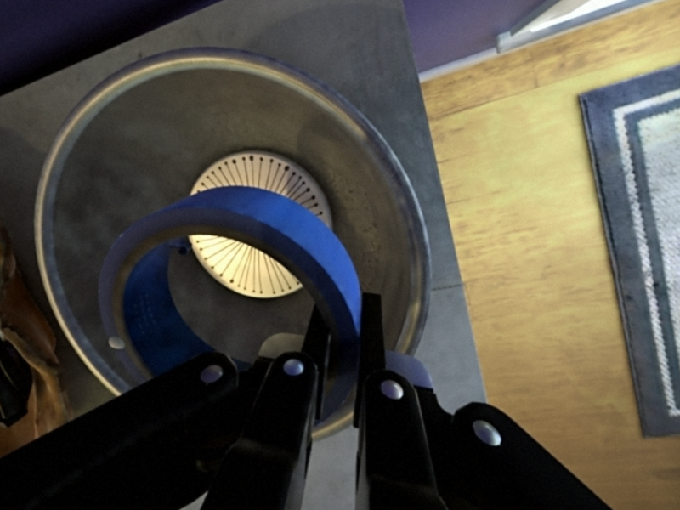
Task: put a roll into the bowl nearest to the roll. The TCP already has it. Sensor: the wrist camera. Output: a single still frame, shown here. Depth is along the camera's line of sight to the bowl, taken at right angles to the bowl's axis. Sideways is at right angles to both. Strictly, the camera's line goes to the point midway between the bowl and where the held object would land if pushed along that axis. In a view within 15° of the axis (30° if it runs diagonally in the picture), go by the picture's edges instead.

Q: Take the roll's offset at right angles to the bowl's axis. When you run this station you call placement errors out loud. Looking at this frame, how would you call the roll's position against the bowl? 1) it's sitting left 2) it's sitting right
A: 2
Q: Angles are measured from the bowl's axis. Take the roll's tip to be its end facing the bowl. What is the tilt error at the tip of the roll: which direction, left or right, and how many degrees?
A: Left, 4°
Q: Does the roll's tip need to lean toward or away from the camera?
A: It needs to lean away from the camera.
